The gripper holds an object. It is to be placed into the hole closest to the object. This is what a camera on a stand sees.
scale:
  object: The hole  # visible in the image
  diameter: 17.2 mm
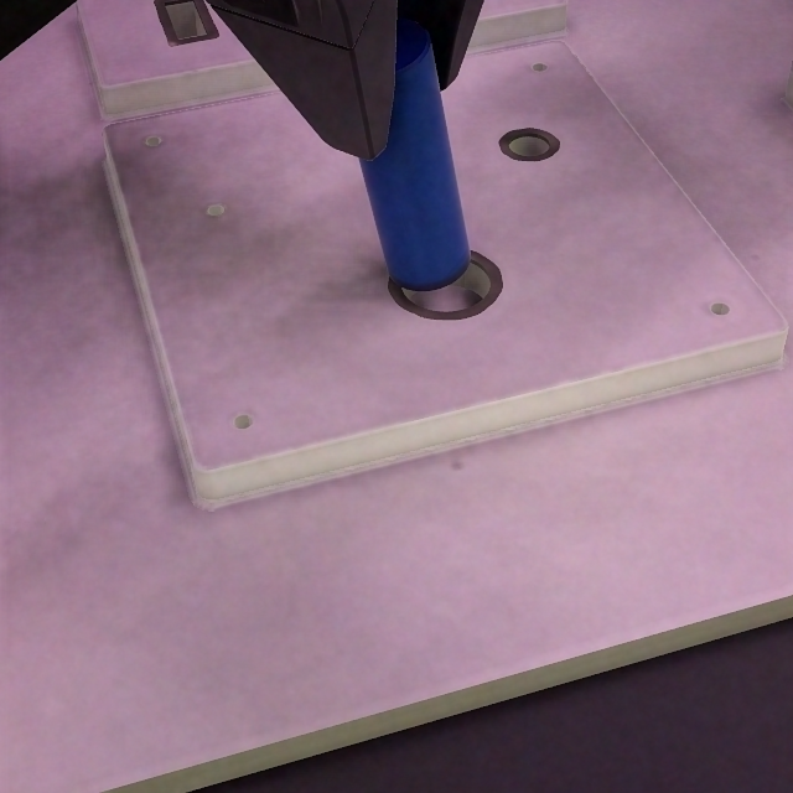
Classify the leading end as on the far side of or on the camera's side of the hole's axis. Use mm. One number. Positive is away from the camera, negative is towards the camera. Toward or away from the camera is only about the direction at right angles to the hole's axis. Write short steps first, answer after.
Leading end at (429,262), hole at (445,282)
Gap along the axis ≈ 3.1 mm
Pushed straight in, it lands at (429,275)
Its miss has a component of 7.3 px away from the camera
Scale that way ≈ 3.35 px/mm
Offset = 7.3 / 3.35 = 2.2 mm
Answer: 2.2
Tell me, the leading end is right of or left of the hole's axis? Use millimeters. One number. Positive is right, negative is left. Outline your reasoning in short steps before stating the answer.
Leading end at (429,262), hole at (445,282)
Gap along the axis ≈ 3.1 mm
Pushed straight in, it lands at (429,275)
Its miss has a component of 16.4 px left
Scale that way ≈ 5.23 px/mm
Offset = 16.4 / 5.23 = 3.1 mm
Answer: -3.1
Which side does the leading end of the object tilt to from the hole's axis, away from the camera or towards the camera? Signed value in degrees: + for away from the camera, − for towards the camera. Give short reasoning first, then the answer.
Leading end at (429,262)
30 mm back along its center line: (401,140)
If it were straight, that would be at (427,127)
The difference has a component of 10.3 px towards the camera
At about 3.24 px/mm, that's 10.3 / 3.24 = 3.2 mm
Its back end leans asin(3.2 / 30) = 6° that way, so its leading end points away from the camera
Answer: 6
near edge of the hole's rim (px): (446,312)
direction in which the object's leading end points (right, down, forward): [0.18, 0.62, 0.76]
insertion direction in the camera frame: [0.03, 0.71, 0.70]
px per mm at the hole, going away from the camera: 3.4
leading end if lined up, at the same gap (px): (445,269)
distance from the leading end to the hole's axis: 3.8 mm
